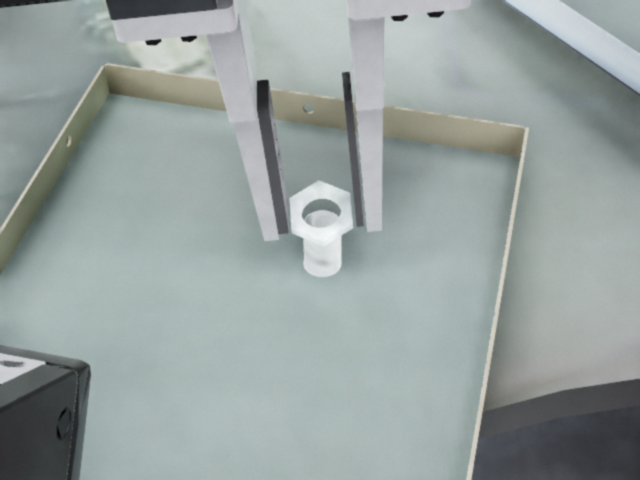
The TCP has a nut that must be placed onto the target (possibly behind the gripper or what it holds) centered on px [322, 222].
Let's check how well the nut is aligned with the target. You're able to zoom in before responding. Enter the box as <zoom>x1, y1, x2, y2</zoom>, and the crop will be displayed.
<zoom>270, 160, 370, 260</zoom>
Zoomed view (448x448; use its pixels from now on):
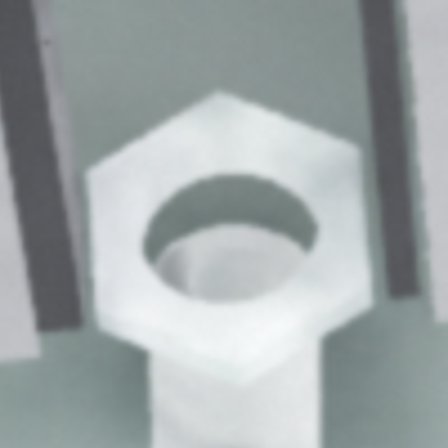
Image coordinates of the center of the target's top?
(233, 279)
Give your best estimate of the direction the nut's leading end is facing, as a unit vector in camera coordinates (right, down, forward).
[0.07, 0.46, 0.88]
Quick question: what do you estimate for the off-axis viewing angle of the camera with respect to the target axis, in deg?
44.1
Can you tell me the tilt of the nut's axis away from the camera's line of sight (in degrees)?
29.0
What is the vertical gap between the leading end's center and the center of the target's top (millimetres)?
3
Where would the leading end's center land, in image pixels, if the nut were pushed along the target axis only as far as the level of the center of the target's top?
(231, 286)
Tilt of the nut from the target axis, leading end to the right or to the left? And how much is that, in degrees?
3.4 degrees right
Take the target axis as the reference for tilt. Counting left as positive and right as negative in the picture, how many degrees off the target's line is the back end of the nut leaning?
3.4°
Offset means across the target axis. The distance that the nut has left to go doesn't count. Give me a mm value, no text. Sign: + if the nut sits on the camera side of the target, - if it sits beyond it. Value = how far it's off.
1
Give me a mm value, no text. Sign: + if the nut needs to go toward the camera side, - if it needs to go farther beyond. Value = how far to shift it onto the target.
-1
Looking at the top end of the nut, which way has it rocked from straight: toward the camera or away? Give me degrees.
Toward the camera, 15.6°
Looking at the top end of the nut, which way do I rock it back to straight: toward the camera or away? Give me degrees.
Away from the camera, 15.6°
